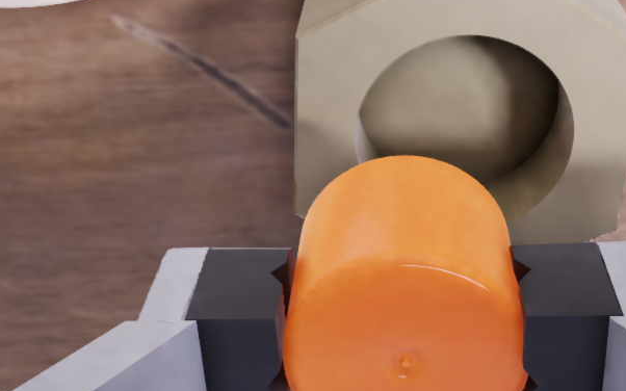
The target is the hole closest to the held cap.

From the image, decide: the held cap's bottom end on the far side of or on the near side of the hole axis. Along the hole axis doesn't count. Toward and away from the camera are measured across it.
far side
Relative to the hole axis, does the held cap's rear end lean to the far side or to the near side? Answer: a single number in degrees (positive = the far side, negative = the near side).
-2
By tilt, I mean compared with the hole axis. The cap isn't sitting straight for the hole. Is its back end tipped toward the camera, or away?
Toward
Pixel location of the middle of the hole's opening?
(463, 139)
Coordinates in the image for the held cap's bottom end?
(404, 249)
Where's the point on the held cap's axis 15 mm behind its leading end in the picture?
(404, 315)
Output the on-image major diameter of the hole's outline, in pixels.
220
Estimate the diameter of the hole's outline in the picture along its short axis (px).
196
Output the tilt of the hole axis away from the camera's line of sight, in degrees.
26
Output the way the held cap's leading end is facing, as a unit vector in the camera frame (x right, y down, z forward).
[0.06, -0.46, 0.89]
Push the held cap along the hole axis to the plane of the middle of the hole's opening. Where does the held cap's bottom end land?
(402, 160)
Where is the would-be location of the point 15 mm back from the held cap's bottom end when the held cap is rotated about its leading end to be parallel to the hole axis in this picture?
(405, 319)
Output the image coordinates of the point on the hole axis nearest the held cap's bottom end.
(476, 226)
